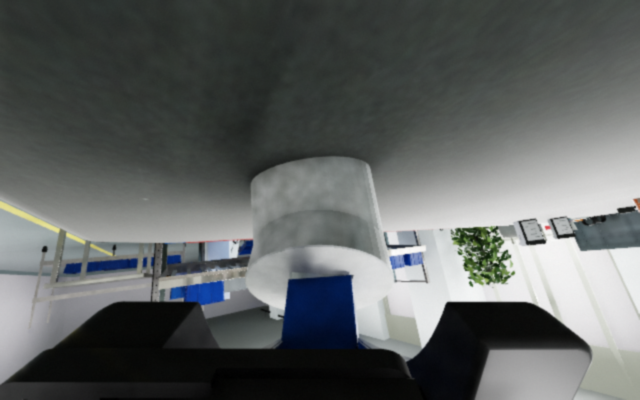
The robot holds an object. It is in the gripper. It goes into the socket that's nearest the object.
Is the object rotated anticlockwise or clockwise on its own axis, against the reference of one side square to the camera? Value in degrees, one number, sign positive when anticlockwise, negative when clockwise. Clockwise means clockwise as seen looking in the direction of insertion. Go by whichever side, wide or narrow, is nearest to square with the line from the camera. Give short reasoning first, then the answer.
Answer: Across its leading end, its midline runs from [295, 292] to [353, 288]
Square to the camera, that would run from [295, 290] to [353, 290]
So it's rolled about 9° anticlockwise
So: +9
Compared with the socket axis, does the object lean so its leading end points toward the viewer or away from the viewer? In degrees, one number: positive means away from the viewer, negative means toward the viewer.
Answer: -1
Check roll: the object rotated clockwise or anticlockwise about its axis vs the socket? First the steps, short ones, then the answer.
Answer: Across its leading end, its midline runs from [295, 292] to [353, 288]
Matched to the socket, that would run from [294, 289] to [353, 291]
So it's rolled about 14° anticlockwise
So: anticlockwise
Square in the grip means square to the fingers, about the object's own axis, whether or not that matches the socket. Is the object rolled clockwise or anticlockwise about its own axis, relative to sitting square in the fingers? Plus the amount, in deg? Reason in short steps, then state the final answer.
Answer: Across its leading end, its midline runs from [295, 292] to [353, 288]
Square in the fingers, that would run from [294, 290] to [353, 291]
So it's rolled about 10° anticlockwise
So: 10° anticlockwise
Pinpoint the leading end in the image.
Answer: [324, 290]
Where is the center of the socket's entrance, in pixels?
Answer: [319, 288]
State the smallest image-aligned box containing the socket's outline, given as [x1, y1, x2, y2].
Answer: [289, 272, 353, 301]
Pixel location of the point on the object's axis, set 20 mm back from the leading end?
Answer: [324, 319]
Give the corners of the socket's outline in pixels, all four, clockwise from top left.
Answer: [289, 272], [353, 274], [344, 301], [290, 299]
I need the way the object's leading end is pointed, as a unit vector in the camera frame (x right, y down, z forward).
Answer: [0.01, -0.70, 0.72]
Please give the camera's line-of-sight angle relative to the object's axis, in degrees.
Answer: 67
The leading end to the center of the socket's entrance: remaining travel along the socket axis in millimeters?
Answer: 1.8 mm
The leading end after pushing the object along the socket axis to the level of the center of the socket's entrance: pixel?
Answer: [324, 288]
